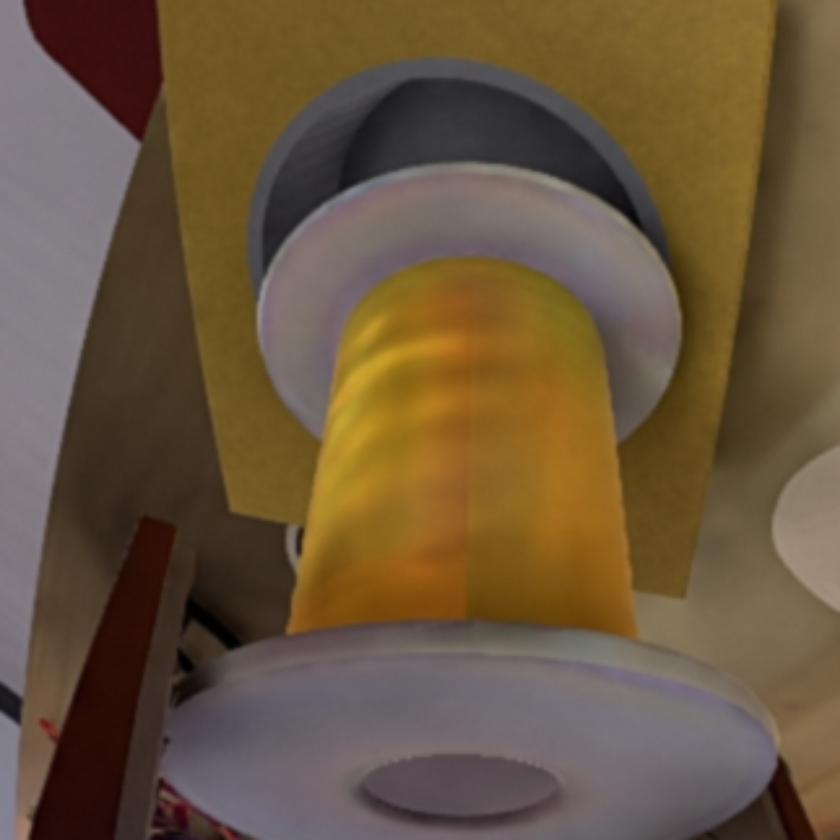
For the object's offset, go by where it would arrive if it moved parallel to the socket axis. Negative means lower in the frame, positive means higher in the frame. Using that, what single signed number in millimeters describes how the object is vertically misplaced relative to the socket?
-3 mm

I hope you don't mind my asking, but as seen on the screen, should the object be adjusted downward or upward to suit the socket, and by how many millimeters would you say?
Upward, 3 mm

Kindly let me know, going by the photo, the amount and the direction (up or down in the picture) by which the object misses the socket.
Down, 3 mm

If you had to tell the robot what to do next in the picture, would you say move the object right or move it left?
I'd say move it left.

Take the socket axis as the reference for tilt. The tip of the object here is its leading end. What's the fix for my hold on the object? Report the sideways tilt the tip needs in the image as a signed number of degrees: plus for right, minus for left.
15°

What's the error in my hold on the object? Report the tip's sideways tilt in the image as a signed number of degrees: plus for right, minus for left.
-15°

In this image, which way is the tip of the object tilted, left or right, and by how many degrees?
Left, 15 degrees

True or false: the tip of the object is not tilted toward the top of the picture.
False

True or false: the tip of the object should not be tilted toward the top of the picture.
True

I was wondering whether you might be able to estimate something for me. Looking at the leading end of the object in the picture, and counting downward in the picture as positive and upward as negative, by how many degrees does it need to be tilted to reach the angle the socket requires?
+15°
